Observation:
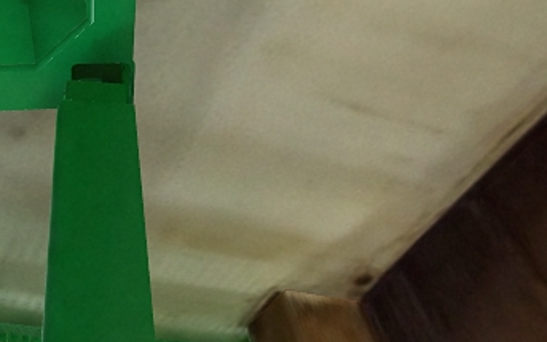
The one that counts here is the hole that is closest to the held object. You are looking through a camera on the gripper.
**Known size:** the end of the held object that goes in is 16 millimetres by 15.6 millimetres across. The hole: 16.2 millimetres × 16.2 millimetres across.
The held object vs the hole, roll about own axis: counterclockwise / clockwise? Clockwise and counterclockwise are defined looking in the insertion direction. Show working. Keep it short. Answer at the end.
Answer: Across its leading end, its midline runs from (63, 103) to (121, 107)
Matched to the hole, that would run from (63, 105) to (122, 105)
So it's rolled about 5° clockwise
=> clockwise

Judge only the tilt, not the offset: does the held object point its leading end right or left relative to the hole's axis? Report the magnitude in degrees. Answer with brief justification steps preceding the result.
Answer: Leading end at (93, 105)
50 mm back along its center line: (93, 247)
If it were straight, that would be at (109, 249)
The difference has a component of 15.7 px left
At about 4.78 px/mm, that's 15.7 / 4.78 = 3.3 mm
Its back end leans asin(3.3 / 50) = 4° that way, so its leading end points right
=> right, 4 deg

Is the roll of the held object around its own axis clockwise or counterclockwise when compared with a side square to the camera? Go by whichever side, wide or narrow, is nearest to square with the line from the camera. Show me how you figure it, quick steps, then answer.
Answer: Across its leading end, its midline runs from (63, 103) to (121, 107)
Square to the camera, that would run from (63, 105) to (122, 105)
So it's rolled about 5° clockwise
=> clockwise
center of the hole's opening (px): (100, 88)
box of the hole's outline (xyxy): [71, 62, 130, 111]
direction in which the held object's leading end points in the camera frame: [-0.07, -0.64, 0.76]
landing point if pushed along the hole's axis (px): (90, 86)
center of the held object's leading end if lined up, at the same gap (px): (103, 107)
